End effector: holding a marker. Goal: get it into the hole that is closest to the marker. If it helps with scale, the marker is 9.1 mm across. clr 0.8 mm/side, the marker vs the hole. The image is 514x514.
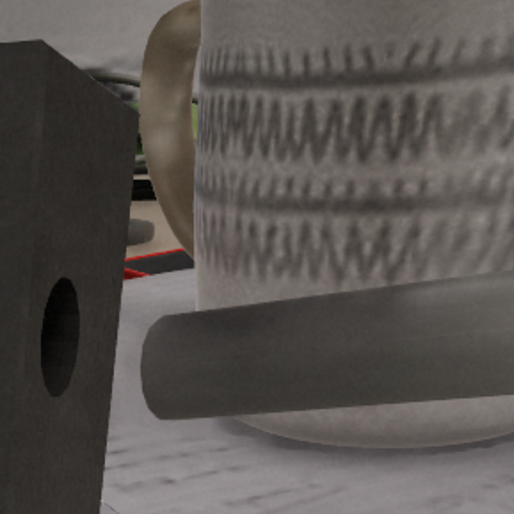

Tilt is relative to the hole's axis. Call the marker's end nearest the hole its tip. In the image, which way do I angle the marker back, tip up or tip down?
Tip up

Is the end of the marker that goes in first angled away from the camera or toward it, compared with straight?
away

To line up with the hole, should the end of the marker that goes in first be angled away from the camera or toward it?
toward

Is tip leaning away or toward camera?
away

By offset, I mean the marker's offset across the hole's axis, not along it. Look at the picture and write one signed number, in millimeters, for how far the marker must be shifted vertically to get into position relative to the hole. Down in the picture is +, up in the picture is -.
-2.5 mm
